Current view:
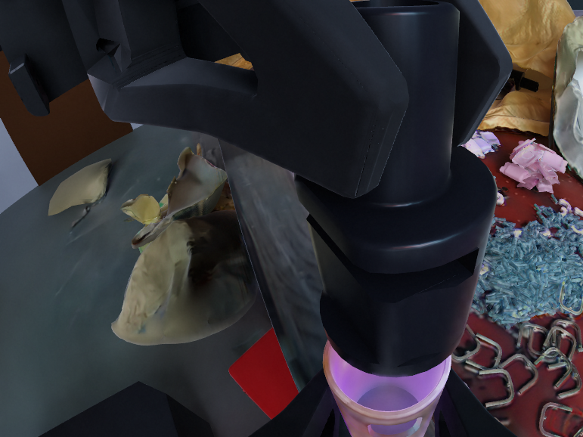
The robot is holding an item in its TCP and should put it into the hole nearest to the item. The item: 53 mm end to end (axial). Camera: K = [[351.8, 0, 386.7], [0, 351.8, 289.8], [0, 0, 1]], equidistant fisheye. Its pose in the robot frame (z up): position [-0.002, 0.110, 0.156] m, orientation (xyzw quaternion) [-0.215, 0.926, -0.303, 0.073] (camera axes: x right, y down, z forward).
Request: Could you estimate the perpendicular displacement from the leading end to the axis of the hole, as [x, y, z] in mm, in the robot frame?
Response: [1.6, 0.1, 0.0]
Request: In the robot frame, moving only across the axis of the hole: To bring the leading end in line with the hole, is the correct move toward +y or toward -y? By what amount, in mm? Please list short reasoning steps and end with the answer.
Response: Move to the right ≈ -1.5 mm, along [-0.90, -0.43, 0.00]
Move away from the viewer ≈ 0.6 mm, along [0.43, -0.90, 0.00]
y: -1.5 × -0.43 + 0.6 × -0.9 = 0.1 mm
Answer: +y, 0.1 mm
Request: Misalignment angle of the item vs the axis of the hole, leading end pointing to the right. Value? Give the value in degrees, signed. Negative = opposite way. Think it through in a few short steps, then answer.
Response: Leading end at (394, 314)
50 mm back along its center line: (386, 27)
If it were straight, that would be at (399, 30)
The difference has a component of 12.8 px to the left
At about 10.15 px/mm, that's 12.8 / 10.15 = 1.3 mm
Its tail end leans asin(1.3 / 50) = 1° that way, so its leading end points to the right
Answer: 1
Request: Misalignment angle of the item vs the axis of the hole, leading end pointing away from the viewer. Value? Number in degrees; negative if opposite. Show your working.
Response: If it were straight, the item would be seen about 32° from end-on
It's seen about 35° from end-on
Its tail end leans 35 - 32 = 3° away from the viewer, so its leading end points toward the viewer
Answer: -3
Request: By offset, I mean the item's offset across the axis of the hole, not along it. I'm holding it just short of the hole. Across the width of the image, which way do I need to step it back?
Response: To the left.
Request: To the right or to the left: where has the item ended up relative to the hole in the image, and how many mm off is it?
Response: To the right, 1.5 mm
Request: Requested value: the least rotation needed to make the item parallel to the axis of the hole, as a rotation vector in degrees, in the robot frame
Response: [-2, -2, 0]
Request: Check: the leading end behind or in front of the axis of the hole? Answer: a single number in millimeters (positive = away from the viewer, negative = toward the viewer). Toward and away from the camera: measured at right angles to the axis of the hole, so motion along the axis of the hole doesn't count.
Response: -0.6
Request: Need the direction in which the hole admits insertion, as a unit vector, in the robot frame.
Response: [0.00, 0.00, -1.00]
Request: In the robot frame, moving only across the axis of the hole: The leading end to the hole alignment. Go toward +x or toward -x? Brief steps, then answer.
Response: Move to the right ≈ -1.5 mm, along [-0.90, -0.43, 0.00]
Move away from the viewer ≈ 0.6 mm, along [0.43, -0.90, 0.00]
x: -1.5 × -0.9 + 0.6 × 0.43 = 1.6 mm
Answer: +x
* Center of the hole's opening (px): (387, 355)
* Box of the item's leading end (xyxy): [324, 262, 465, 379]
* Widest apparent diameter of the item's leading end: 141 px
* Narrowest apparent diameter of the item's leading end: 116 px
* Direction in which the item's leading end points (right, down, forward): [0.03, 0.63, 0.78]
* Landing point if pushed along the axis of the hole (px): (393, 357)
